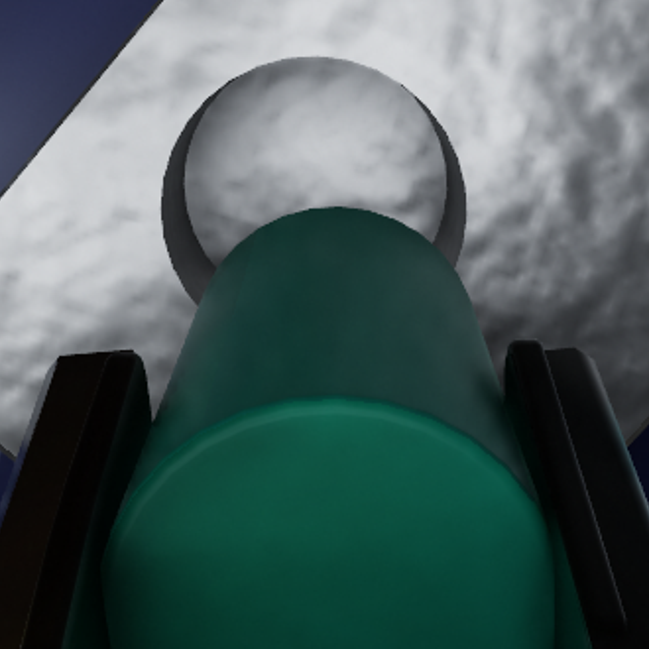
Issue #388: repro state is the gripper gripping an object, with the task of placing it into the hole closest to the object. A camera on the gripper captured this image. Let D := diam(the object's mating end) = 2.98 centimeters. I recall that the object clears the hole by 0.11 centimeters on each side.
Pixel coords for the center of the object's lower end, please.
[336, 342]

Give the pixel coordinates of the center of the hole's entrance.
[314, 212]

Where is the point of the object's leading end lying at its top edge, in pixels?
[334, 204]

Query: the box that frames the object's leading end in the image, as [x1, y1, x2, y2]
[197, 205, 475, 471]

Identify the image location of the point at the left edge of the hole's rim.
[160, 213]

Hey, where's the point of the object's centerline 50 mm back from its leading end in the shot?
[331, 553]

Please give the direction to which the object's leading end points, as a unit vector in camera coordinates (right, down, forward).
[-0.04, -0.29, 0.96]

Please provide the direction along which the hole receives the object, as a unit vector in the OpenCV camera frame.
[-0.05, -0.23, 0.97]

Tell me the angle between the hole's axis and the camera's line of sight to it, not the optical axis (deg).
8 deg

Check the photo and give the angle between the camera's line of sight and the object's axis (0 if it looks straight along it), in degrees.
17 deg

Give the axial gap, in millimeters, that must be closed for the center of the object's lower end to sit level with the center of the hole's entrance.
Can't tell exactly when looking along the axis: about 0 to 13 mm. A side view would help.

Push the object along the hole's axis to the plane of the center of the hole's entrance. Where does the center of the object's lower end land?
[336, 340]

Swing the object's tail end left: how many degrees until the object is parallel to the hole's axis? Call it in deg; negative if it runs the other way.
-1

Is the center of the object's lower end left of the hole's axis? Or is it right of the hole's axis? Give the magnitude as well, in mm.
Right, 2.1 mm

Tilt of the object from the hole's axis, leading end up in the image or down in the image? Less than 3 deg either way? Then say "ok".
Up

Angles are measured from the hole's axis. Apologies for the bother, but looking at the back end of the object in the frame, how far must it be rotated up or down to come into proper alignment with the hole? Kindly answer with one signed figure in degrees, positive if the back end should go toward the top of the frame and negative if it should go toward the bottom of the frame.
+4°

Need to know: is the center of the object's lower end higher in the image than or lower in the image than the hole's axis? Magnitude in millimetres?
Lower, 13.8 mm
